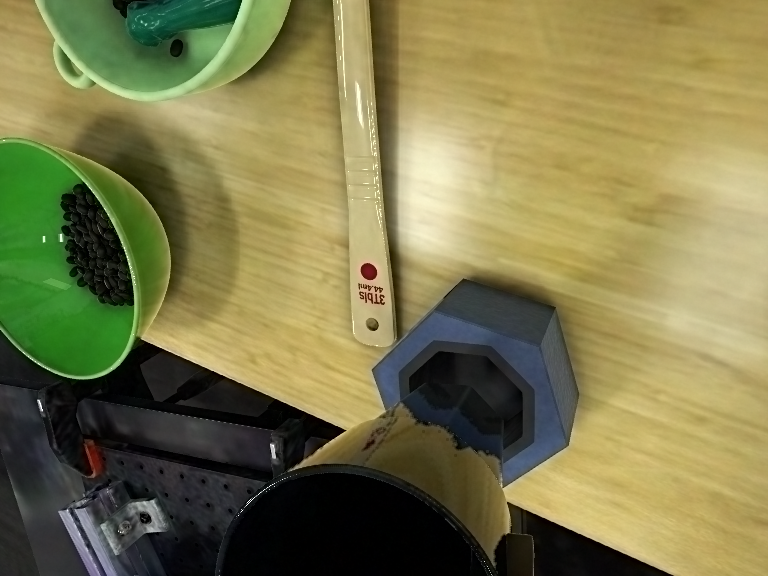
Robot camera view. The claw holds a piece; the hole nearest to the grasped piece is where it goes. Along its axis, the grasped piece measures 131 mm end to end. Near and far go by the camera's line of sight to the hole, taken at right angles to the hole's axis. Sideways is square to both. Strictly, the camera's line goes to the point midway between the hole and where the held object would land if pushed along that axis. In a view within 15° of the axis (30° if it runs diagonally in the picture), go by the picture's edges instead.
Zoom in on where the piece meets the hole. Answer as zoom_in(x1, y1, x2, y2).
zoom_in(280, 196, 660, 576)
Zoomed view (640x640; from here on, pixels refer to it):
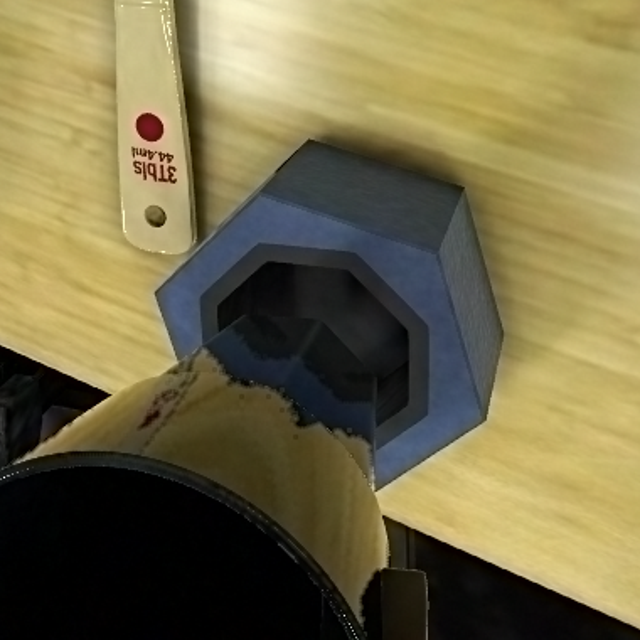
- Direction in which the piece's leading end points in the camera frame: [0.29, -0.08, 0.95]
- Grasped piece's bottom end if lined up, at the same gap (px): [280, 406]
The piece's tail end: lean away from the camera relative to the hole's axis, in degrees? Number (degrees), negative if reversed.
-15
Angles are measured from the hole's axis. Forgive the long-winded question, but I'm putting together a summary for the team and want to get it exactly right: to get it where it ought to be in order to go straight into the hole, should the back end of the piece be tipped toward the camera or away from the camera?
Away
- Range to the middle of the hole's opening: 29.6 cm
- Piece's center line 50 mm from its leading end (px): [242, 481]
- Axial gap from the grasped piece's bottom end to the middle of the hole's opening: 29.4 mm
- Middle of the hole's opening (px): [309, 354]
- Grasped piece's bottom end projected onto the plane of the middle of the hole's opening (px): [311, 354]
